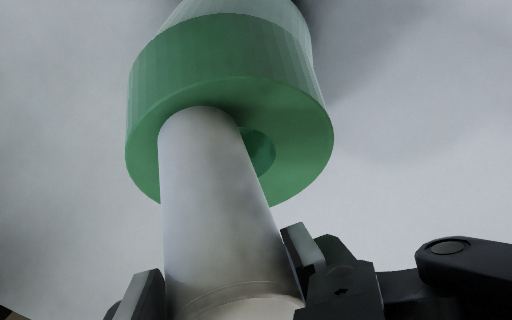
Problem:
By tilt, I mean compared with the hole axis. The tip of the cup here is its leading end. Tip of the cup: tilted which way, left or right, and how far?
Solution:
5° to the left
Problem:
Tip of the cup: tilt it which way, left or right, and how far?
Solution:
5° to the right
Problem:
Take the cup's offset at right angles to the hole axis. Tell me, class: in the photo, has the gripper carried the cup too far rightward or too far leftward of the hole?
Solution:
It has carried it too far leftward.
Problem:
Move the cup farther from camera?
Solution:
Yes
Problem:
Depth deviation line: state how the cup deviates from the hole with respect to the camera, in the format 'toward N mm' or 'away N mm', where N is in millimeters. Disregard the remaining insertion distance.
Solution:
toward 16.4 mm
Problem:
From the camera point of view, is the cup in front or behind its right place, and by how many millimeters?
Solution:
In front, 16.4 mm
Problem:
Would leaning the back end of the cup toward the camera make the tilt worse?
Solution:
Yes
